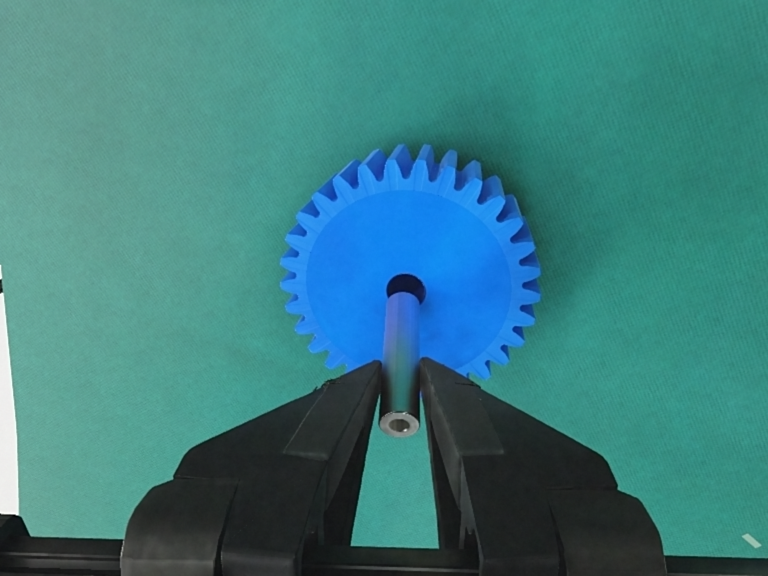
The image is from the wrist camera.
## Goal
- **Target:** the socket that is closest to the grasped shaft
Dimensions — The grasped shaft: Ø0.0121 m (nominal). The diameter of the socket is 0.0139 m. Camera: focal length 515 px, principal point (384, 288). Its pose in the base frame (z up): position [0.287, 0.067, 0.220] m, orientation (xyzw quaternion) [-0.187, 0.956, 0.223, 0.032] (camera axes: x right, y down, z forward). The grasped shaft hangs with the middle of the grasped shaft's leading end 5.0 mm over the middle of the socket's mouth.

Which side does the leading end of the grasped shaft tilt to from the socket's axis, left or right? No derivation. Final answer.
Left

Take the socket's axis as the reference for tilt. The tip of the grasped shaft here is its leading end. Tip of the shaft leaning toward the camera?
Yes

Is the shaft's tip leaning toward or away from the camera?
It's leaning toward the camera.

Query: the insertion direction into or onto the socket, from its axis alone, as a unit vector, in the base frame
[0.00, 0.00, -1.00]

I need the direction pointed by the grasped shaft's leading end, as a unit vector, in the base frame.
[0.17, -0.19, -0.97]

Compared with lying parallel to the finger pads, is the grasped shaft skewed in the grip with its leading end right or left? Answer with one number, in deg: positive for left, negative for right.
0.1

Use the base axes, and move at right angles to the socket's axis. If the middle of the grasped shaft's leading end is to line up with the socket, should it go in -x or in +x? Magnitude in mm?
+x, 0.5 mm

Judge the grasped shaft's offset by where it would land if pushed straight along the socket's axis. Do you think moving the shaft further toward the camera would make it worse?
No

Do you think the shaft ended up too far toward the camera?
No

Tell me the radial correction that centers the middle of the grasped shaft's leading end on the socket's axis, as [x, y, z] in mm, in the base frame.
[0.5, -2.8, 0.0]

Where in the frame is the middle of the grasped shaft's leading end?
(402, 304)

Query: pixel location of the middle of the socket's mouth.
(405, 291)

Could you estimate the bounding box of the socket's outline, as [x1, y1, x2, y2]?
[387, 274, 424, 308]

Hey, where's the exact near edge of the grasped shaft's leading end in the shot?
(406, 291)

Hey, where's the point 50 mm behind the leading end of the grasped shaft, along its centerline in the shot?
(399, 415)

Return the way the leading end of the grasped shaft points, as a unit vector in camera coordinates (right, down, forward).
[0.05, -0.62, 0.78]

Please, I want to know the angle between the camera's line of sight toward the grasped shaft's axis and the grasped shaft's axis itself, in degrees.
40.5°

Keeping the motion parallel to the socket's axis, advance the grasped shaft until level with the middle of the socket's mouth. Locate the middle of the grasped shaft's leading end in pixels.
(404, 298)
